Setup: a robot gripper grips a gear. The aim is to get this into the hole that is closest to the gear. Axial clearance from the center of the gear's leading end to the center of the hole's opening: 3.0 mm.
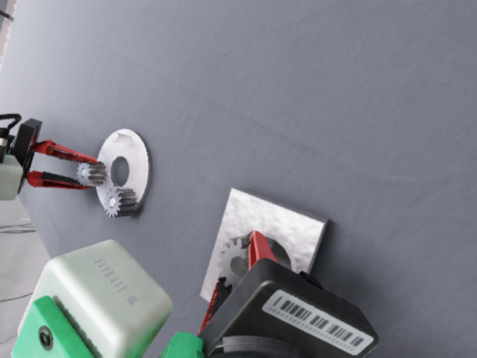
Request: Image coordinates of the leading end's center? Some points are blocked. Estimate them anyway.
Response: [254, 259]

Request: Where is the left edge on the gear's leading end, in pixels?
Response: [234, 254]

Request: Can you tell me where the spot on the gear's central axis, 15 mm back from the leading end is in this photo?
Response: [245, 263]

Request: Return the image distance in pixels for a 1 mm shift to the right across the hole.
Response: 1.1

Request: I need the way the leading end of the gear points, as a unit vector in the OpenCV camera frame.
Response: [0.55, 0.08, 0.83]

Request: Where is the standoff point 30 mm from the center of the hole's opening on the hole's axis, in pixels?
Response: [248, 277]

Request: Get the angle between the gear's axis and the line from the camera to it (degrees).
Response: 33°

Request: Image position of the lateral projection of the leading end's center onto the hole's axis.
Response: [262, 265]

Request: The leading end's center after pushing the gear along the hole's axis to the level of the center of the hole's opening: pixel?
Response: [256, 258]

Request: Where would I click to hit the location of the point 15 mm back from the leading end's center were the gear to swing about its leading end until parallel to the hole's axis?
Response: [247, 264]

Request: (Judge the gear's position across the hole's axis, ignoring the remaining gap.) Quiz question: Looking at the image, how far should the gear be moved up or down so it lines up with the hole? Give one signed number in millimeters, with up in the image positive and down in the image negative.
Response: -4.5 mm

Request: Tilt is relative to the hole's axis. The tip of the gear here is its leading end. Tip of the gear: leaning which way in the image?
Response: Right
